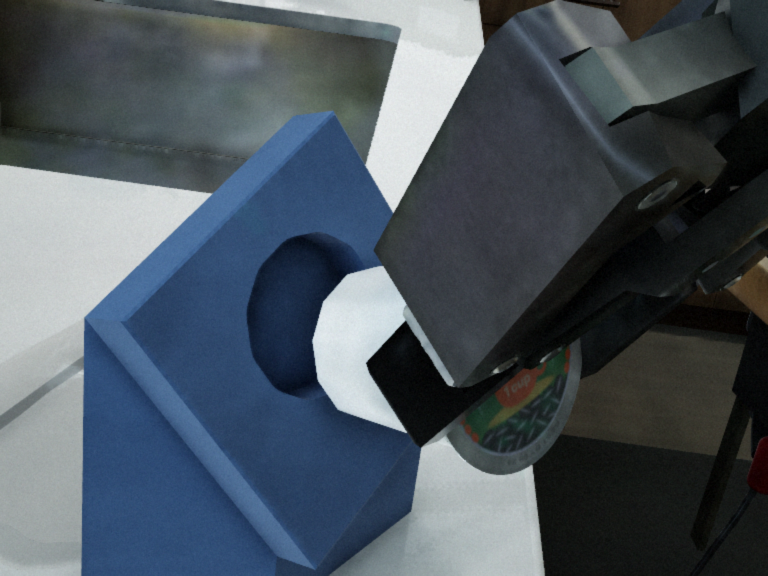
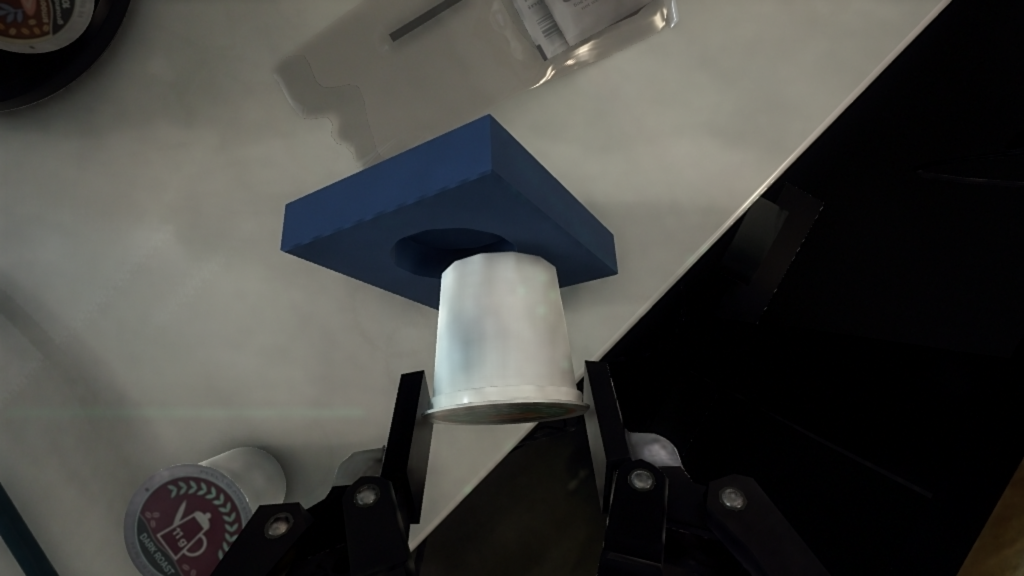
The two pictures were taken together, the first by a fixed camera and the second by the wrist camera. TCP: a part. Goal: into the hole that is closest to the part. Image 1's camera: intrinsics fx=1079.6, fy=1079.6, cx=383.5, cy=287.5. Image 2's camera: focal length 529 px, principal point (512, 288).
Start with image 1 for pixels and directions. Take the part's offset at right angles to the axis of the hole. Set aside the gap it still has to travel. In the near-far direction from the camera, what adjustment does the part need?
Move it nearer the camera.
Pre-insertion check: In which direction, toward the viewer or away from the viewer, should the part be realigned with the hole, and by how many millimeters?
Toward the viewer, 15.7 mm
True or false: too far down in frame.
True
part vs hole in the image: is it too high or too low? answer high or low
low
